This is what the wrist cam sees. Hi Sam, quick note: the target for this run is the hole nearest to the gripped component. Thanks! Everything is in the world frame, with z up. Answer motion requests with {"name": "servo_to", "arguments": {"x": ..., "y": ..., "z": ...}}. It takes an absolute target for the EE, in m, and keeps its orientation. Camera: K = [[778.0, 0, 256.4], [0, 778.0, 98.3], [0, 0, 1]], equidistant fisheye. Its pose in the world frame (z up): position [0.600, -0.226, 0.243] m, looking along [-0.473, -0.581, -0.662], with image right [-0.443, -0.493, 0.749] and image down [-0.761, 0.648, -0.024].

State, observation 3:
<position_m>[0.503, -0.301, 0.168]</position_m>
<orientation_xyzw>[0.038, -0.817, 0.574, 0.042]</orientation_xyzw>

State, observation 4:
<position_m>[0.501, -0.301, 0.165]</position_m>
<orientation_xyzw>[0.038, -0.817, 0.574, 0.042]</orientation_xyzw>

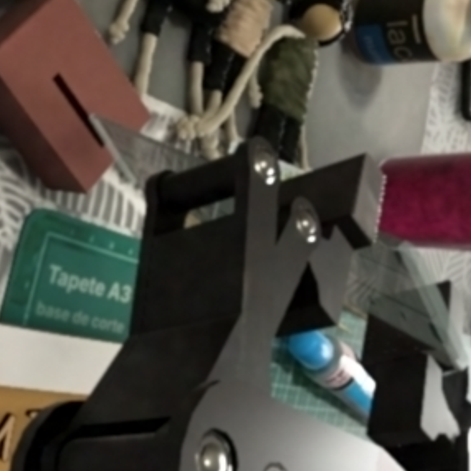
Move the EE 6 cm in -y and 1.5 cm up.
{"name": "servo_to", "arguments": {"x": 0.501, "y": -0.361, "z": 0.180}}
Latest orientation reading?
[0.038, -0.817, 0.574, 0.042]
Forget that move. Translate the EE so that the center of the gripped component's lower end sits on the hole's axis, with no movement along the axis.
{"name": "servo_to", "arguments": {"x": 0.518, "y": -0.301, "z": 0.165}}
